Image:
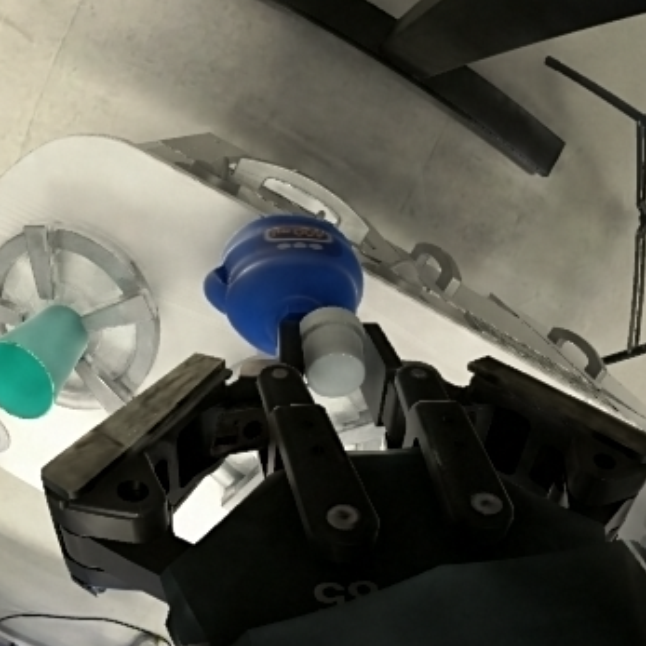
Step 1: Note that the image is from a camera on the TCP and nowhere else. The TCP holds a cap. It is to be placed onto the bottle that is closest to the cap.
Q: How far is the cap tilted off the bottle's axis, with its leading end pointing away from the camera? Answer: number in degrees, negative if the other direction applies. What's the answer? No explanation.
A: -8
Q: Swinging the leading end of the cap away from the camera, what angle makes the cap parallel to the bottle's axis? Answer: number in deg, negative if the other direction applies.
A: 8
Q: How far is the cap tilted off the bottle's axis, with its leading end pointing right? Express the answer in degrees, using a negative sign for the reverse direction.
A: 2
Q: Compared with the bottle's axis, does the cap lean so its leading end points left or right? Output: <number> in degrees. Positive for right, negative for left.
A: 2
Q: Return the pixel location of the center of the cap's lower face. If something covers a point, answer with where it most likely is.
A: (329, 335)
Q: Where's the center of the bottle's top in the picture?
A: (300, 335)
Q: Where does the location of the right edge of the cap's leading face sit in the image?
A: (363, 330)
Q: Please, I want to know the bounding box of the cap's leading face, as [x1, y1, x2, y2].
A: [295, 306, 364, 363]
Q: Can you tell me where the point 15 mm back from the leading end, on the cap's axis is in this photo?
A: (333, 360)
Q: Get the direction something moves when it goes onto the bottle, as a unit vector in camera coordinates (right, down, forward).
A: [0.03, -0.23, 0.97]
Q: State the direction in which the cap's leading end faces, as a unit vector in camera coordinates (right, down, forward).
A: [0.04, -0.37, 0.93]
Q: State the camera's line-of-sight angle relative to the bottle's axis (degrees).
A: 26
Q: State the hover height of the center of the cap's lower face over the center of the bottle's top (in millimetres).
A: 6
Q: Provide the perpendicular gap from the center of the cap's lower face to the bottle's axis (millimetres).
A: 11
